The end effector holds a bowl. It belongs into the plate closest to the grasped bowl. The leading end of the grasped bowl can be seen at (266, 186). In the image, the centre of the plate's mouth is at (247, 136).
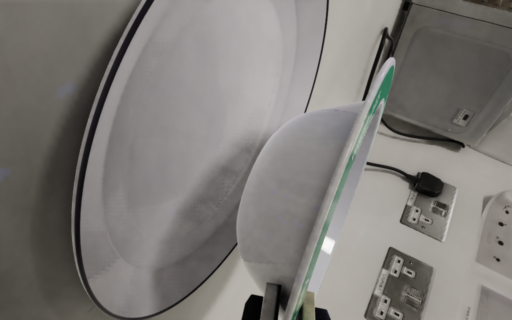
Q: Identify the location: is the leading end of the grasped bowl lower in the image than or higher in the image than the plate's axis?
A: lower
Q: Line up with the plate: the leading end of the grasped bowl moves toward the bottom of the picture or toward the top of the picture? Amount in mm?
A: up, 19.8 mm
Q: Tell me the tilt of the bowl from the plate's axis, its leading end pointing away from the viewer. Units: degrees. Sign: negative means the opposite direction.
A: 1.1
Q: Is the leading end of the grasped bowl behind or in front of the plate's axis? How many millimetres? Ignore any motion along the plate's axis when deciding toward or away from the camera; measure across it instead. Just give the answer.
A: behind, 30.9 mm
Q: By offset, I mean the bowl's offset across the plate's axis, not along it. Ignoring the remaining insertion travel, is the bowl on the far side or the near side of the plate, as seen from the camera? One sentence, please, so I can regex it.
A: It is on the far side.
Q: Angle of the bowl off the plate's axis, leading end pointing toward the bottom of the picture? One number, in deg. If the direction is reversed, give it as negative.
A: 4.4
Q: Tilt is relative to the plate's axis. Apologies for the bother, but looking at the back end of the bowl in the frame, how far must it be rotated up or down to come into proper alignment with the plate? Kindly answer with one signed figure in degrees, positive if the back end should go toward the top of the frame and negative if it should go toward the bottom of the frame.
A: -4.4°
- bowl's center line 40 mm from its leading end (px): (332, 211)
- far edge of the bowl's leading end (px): (281, 189)
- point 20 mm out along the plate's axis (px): (281, 152)
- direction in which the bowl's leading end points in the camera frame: [-0.89, -0.32, 0.33]
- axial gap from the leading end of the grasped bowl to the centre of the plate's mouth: 12.1 mm
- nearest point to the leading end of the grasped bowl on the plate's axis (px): (267, 146)
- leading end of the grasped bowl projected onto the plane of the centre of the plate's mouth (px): (248, 177)
